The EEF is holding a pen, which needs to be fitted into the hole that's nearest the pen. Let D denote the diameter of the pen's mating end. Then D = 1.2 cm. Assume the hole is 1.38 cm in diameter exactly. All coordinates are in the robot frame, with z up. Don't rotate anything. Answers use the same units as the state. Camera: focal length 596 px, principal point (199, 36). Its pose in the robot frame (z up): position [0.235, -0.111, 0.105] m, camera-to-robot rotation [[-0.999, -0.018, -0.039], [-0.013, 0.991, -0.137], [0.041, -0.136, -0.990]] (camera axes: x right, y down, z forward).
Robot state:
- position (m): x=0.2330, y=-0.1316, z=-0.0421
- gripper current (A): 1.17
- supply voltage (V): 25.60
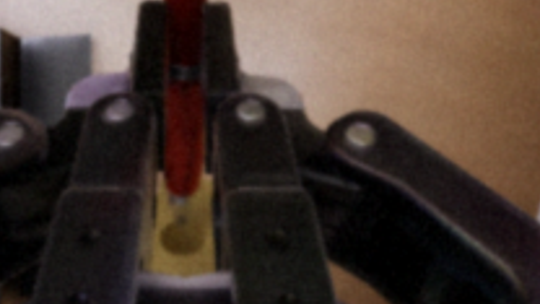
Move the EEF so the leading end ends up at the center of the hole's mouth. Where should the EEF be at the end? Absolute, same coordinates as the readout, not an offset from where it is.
x=0.2328, y=-0.1287, z=-0.0400
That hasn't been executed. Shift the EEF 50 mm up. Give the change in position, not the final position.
x=0.0000, y=0.0000, z=0.0500
